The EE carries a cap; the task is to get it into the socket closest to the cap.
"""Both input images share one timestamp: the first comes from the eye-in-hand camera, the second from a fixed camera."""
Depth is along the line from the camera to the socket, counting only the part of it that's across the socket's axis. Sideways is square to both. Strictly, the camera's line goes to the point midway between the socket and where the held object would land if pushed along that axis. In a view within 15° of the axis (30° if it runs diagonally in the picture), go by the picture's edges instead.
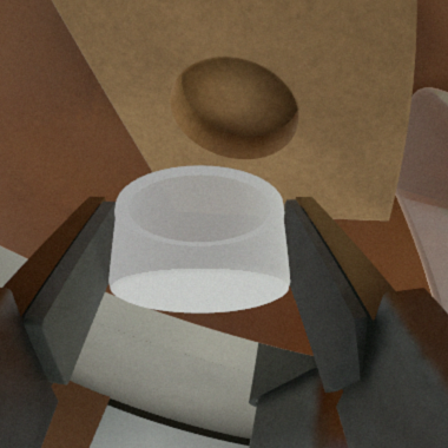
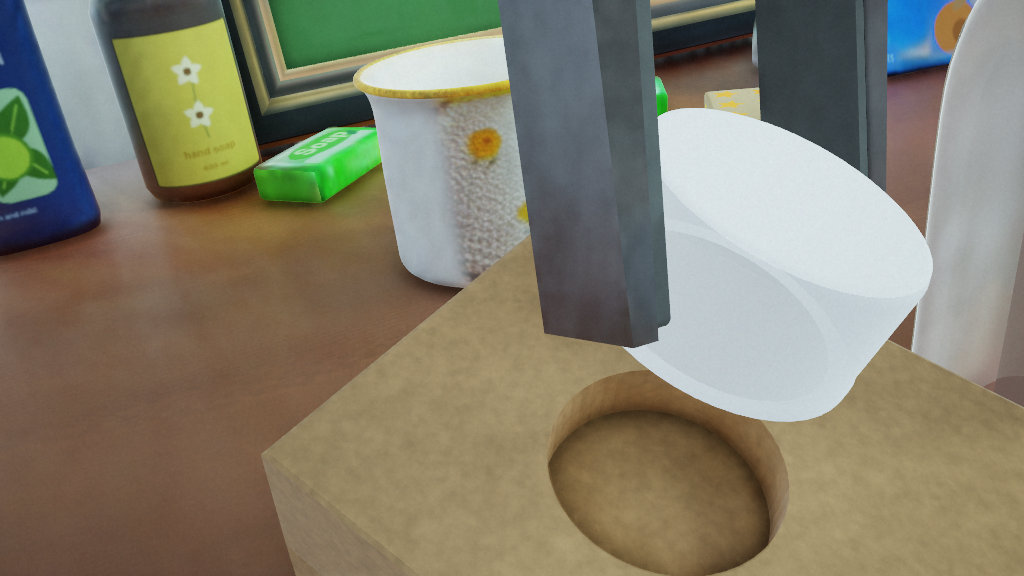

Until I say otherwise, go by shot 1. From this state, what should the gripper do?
Tilt the cap's tail end 16 degrees left, pivoting on its leading end. Then slide it straight in.
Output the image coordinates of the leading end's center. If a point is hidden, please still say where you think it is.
(199, 214)
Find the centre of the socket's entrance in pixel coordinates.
(232, 114)
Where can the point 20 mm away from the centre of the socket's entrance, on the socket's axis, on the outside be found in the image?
(217, 160)
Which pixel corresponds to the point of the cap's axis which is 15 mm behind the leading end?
(199, 274)
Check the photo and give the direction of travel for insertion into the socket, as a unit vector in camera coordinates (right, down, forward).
[0.28, -0.79, 0.54]
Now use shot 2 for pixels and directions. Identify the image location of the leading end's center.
(715, 307)
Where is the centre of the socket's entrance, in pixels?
(667, 462)
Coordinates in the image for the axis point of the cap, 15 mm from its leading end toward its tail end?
(769, 222)
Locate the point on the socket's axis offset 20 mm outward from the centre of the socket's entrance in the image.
(690, 389)
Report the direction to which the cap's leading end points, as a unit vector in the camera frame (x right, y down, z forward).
[-0.31, 0.74, 0.60]
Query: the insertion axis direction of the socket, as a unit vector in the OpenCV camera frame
[-0.05, 0.71, 0.70]
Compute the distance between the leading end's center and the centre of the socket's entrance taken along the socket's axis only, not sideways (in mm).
38.1 mm
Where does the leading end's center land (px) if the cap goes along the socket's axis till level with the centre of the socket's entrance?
(666, 463)
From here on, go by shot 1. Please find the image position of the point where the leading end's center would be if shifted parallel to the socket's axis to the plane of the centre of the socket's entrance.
(232, 114)
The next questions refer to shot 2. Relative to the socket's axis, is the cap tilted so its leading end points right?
no
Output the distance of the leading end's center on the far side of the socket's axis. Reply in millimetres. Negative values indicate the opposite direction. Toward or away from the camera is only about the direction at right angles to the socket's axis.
-0.1
